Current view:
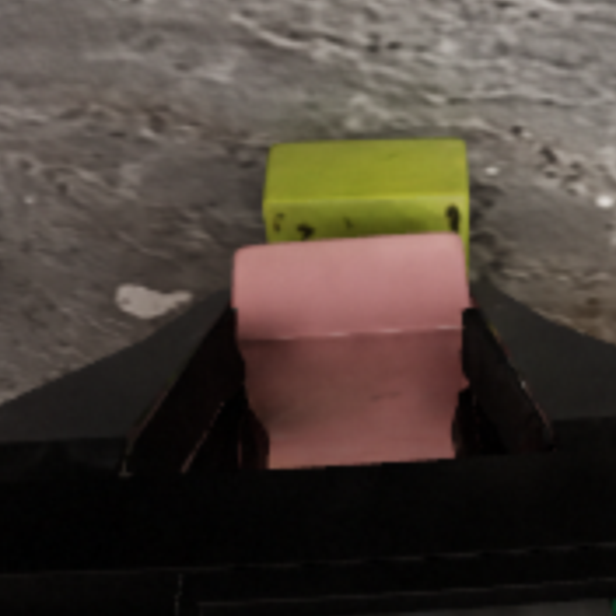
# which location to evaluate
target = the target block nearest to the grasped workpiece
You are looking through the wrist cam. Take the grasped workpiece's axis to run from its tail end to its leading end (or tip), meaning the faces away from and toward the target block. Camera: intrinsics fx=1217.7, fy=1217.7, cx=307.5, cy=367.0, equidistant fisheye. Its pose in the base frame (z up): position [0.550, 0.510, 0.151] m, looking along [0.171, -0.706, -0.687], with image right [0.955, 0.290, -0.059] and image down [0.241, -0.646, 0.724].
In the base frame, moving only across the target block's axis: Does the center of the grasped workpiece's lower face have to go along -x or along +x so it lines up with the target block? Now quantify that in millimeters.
5 mm +x

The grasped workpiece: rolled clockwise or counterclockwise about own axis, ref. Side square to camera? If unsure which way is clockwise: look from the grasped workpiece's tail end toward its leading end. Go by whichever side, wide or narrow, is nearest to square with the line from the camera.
Counterclockwise

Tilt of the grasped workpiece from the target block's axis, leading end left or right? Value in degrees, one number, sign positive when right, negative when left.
-4

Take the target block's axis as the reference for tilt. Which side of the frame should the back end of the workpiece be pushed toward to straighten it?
Left

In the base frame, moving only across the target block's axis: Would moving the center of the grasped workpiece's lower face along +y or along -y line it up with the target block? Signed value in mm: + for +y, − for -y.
-8

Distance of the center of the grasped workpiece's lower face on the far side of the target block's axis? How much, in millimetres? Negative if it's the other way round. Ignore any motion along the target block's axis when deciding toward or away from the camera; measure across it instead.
-9

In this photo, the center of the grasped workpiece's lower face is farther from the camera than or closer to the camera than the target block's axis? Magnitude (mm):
9 mm closer

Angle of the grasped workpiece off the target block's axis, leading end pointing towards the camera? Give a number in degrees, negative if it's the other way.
12

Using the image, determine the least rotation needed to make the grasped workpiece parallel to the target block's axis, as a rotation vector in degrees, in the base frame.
[-10, -8, 0]

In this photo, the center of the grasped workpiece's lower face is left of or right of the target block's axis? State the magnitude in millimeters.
2 mm left

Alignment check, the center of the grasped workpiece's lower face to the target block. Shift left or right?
Right

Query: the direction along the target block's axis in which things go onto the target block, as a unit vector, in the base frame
[0.00, 0.00, -1.00]

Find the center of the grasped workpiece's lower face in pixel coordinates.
x=360, y=357

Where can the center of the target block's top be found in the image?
x=375, y=347

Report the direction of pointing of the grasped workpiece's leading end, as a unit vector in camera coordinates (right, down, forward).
[-0.02, -0.86, 0.52]

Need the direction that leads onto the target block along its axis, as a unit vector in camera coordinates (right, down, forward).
[0.06, -0.72, 0.69]

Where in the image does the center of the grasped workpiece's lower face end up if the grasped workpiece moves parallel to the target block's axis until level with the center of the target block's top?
x=362, y=308

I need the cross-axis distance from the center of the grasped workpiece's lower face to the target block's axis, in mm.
9
